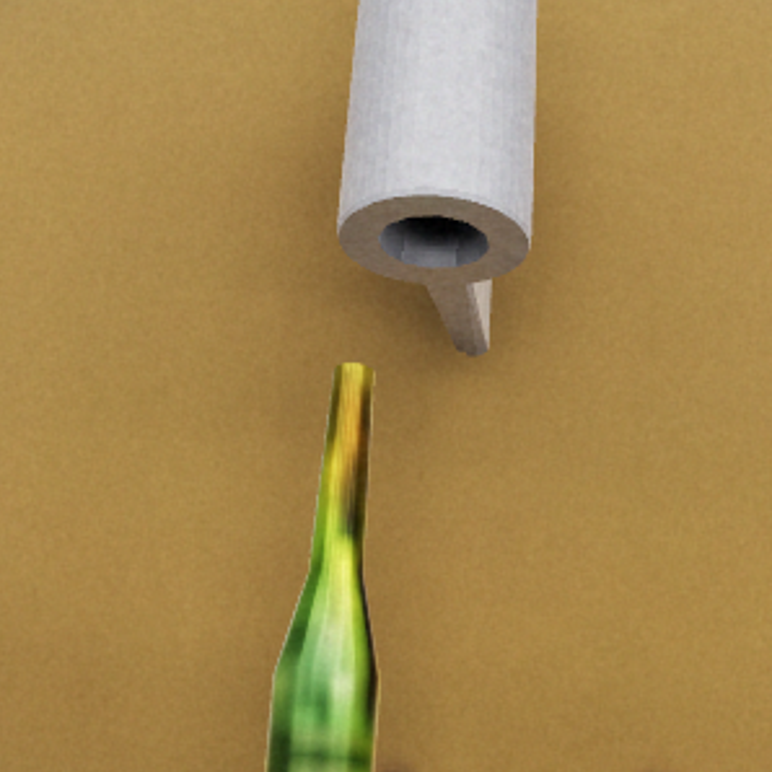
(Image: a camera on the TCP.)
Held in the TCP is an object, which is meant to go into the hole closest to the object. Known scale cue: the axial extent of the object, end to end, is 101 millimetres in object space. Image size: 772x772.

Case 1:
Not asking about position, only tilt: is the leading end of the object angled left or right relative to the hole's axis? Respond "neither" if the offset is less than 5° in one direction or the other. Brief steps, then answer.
Leading end at (354,371)
20 mm back along its center line: (332,612)
If it were straight, that would be at (336,613)
The difference has a component of 3.4 px left
At about 13.42 px/mm, that's 3.4 / 13.42 = 0.3 mm
Its back end leans asin(0.3 / 20) = 1° that way, so its leading end points right
Answer: neither
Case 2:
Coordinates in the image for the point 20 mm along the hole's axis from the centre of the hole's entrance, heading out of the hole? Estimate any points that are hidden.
(419,461)
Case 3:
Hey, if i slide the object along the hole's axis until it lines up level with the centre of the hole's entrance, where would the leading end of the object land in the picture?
(365,235)
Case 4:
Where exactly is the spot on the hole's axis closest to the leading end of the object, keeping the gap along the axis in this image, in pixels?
(425,378)
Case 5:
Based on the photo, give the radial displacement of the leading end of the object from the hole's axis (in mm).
5.6 mm
